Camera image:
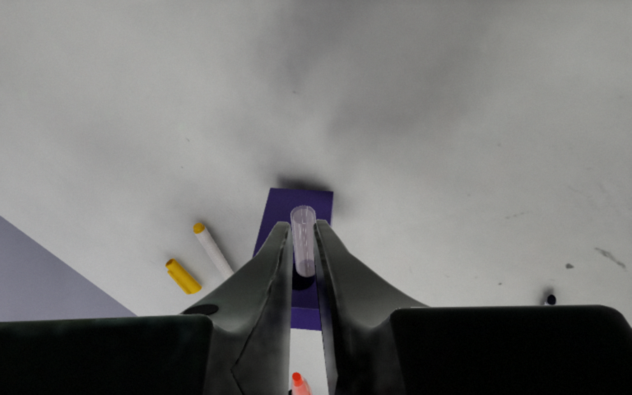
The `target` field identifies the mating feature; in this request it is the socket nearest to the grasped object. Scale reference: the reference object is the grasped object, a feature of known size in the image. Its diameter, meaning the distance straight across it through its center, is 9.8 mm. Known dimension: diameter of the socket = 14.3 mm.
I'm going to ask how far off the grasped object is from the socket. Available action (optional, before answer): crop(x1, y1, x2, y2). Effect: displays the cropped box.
crop(250, 210, 370, 330)
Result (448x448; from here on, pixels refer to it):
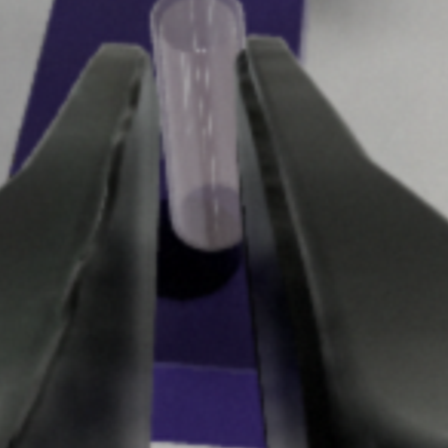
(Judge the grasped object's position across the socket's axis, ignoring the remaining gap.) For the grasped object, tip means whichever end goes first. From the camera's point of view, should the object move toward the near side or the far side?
Toward the near side.
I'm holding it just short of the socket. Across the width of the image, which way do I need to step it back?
To the left.
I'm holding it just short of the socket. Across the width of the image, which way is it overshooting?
To the right.
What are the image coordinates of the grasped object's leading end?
(213, 214)
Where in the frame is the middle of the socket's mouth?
(183, 246)
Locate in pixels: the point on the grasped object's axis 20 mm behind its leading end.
(204, 108)
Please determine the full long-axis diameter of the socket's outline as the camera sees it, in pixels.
121 px
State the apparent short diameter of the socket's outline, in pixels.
103 px
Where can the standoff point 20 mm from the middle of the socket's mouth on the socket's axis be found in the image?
(174, 146)
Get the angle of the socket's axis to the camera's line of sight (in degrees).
32°
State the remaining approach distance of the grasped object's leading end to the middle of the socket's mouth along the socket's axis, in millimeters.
5.3 mm
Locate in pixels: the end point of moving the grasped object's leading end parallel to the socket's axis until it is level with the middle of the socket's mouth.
(214, 239)
